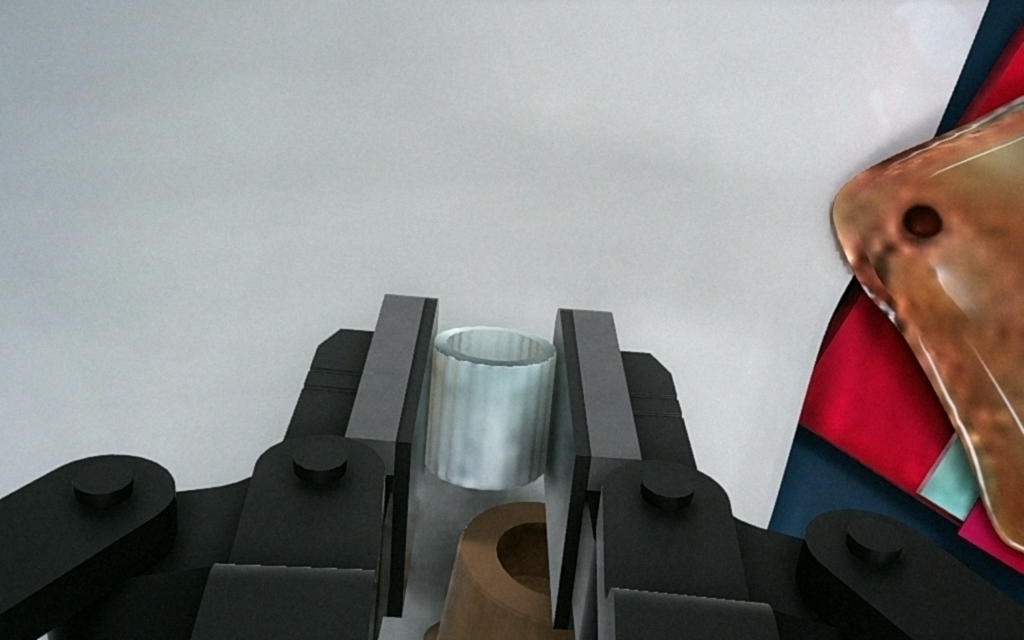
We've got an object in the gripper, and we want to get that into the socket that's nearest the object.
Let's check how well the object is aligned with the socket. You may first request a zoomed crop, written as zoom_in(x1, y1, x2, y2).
zoom_in(230, 100, 770, 640)
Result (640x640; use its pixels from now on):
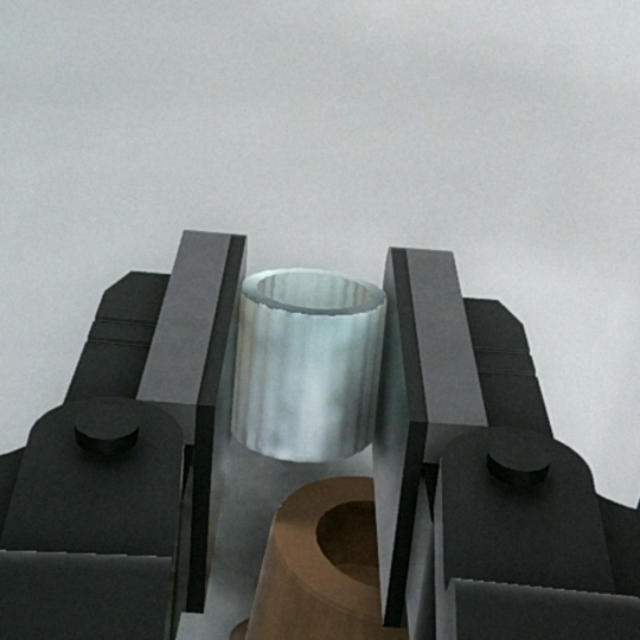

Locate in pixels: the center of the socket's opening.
(383, 543)

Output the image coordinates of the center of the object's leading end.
(301, 434)

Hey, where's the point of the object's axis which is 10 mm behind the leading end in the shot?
(308, 348)

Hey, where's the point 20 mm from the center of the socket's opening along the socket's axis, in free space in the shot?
(423, 402)

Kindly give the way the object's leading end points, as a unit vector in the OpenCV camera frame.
[-0.09, 0.95, 0.29]

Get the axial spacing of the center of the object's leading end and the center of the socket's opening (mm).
16

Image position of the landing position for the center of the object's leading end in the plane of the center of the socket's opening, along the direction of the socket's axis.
(273, 552)

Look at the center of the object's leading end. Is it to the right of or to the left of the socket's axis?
left

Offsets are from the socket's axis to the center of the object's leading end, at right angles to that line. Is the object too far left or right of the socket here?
left

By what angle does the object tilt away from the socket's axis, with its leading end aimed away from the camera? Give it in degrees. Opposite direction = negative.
-9

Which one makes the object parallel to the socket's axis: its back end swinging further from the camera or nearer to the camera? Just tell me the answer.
nearer

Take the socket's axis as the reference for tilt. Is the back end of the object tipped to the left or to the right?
left

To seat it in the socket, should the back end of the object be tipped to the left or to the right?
right

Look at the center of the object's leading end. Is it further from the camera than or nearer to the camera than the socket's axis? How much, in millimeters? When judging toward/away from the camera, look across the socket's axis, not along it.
7 mm nearer

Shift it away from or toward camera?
Away
